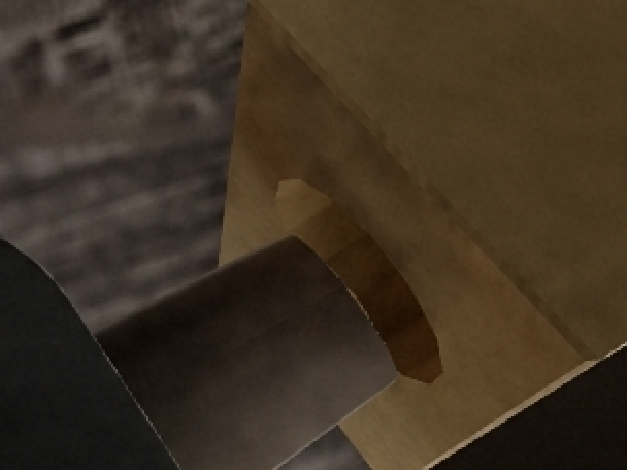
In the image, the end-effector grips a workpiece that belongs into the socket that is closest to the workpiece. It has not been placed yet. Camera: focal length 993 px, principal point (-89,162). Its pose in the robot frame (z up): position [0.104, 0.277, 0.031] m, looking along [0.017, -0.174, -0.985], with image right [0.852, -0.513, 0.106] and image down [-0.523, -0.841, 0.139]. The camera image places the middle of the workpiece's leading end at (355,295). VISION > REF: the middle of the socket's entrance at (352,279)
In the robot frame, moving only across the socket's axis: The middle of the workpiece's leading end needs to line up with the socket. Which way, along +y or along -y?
-y
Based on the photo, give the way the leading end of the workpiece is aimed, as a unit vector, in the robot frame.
[0.99, 0.05, 0.10]
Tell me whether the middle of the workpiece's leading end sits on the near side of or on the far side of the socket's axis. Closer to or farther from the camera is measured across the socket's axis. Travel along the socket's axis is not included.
near side
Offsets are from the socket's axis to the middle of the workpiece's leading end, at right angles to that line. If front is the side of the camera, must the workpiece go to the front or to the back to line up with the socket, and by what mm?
To the back, 7.5 mm.
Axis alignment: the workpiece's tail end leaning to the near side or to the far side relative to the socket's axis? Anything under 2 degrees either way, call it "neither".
far side
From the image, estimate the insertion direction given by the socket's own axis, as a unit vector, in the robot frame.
[1.00, 0.00, 0.00]
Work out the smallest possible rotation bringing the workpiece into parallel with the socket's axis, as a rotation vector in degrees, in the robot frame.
[0, 6, -3]
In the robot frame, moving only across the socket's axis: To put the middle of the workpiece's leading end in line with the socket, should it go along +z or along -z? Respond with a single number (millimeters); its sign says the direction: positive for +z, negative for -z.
-7.3
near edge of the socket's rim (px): (388,256)
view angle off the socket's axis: 72 degrees
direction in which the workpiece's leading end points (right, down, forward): [0.83, -0.55, -0.09]
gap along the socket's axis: 3.1 mm
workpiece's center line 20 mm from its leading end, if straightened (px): (191,397)
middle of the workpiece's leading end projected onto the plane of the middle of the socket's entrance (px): (381,279)
